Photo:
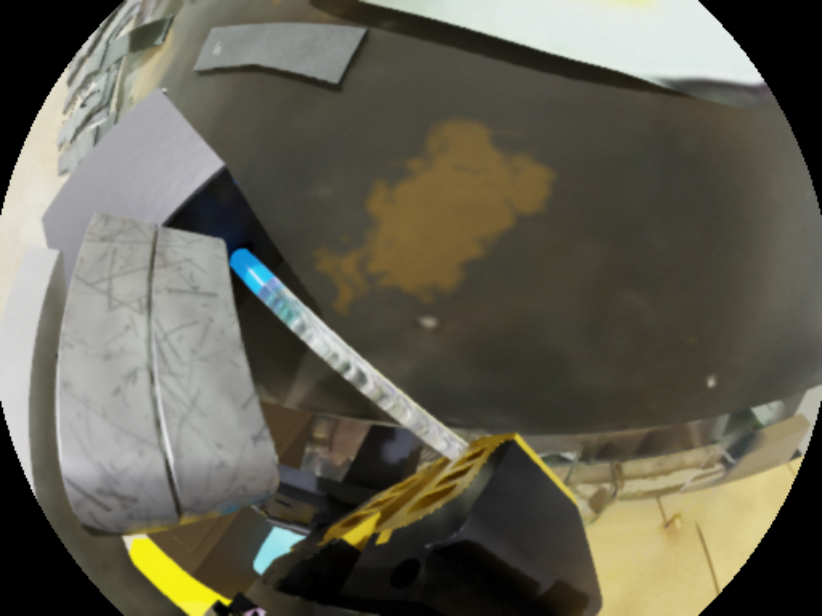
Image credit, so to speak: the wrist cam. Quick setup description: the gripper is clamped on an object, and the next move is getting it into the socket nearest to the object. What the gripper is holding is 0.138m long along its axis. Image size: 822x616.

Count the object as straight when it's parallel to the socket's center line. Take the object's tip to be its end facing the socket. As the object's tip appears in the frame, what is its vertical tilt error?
Tip tilted down
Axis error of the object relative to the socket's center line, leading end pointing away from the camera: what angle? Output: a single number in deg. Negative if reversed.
-3
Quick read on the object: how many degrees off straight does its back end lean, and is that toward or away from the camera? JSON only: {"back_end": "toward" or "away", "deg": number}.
{"back_end": "away", "deg": 3}
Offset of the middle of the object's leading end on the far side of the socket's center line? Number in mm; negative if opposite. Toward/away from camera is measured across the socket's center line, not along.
-7.0
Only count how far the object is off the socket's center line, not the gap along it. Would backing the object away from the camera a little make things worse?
No
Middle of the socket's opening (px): (239, 255)
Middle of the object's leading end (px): (236, 254)
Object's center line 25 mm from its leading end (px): (289, 309)
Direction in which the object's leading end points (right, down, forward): [-0.72, -0.68, -0.15]
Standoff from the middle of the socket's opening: 2.2 mm
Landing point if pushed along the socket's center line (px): (232, 250)
